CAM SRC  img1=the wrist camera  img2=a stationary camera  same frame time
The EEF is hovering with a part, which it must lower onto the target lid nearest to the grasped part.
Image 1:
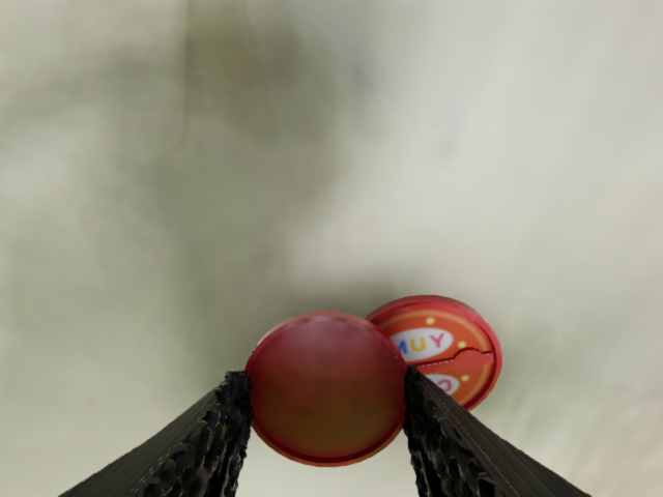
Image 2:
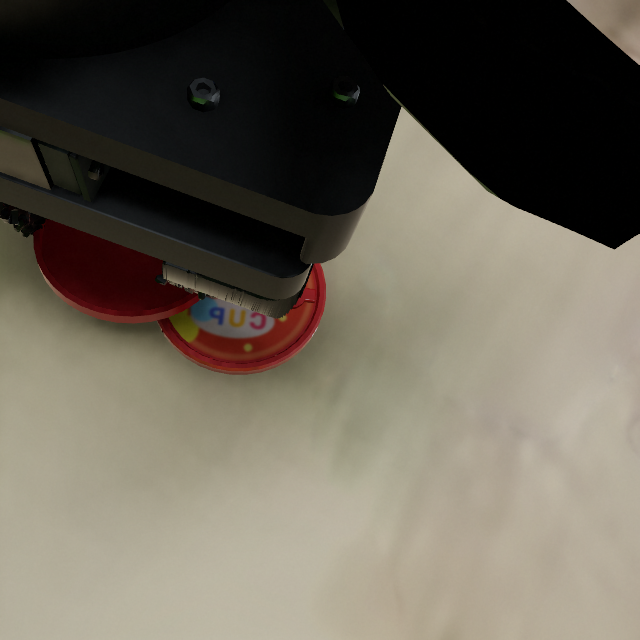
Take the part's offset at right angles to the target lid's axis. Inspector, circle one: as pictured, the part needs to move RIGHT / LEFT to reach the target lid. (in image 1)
Right
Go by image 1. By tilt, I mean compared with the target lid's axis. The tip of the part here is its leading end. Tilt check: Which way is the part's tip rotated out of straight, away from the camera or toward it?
The tip is rotated 9° away from the camera.
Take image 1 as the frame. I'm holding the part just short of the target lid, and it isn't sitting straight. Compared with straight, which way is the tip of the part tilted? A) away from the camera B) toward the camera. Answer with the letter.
A
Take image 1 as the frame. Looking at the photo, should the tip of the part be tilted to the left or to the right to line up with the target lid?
To the right.
